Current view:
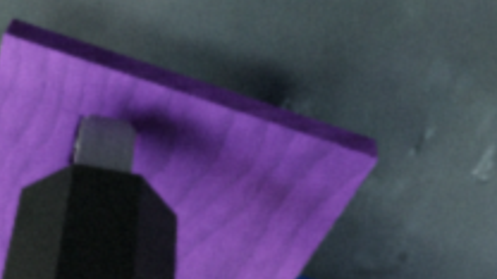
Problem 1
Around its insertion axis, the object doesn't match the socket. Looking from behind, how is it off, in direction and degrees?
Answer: Counter-clockwise by 6°
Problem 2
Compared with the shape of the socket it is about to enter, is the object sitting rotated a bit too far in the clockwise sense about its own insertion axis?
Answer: No
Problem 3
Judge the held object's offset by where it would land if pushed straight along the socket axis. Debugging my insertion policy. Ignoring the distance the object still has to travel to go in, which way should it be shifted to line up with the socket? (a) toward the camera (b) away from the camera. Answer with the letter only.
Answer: b
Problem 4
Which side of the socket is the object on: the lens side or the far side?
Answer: the lens side
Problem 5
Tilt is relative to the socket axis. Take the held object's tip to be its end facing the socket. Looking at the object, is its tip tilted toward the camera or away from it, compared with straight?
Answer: toward
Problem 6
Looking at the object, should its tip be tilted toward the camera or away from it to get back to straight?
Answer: away
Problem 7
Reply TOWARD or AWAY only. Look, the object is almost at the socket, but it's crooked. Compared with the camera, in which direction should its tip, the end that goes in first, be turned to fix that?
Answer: AWAY
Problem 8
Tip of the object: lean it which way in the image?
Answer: Right
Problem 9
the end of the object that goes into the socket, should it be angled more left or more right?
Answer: right
